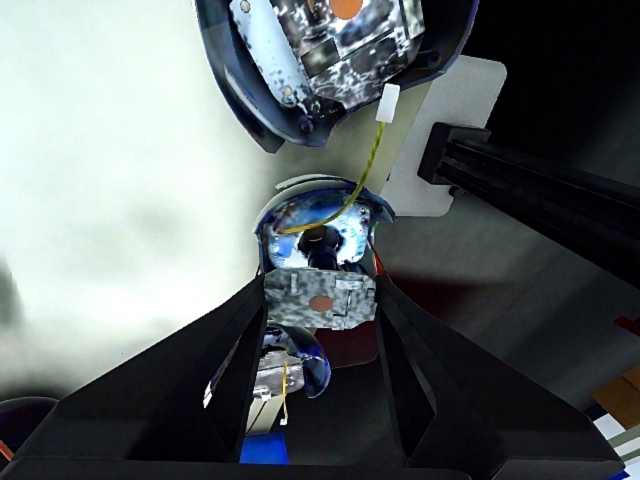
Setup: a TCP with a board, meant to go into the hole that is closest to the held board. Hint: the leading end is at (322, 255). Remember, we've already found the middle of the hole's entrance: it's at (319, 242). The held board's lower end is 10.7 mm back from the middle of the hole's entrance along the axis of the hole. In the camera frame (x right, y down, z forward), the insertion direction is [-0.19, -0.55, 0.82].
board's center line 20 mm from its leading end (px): (321, 282)
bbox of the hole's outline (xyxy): [298, 225, 338, 258]
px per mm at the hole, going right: 1.7
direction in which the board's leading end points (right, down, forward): [0.04, -0.59, 0.80]
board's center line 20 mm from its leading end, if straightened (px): (330, 280)
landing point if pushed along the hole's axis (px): (319, 245)

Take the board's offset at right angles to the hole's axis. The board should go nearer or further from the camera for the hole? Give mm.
Nearer, 1.8 mm.

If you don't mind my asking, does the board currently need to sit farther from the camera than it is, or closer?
closer

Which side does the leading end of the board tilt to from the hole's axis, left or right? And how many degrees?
13.1° right

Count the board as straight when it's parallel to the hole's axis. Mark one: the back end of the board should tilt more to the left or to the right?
right
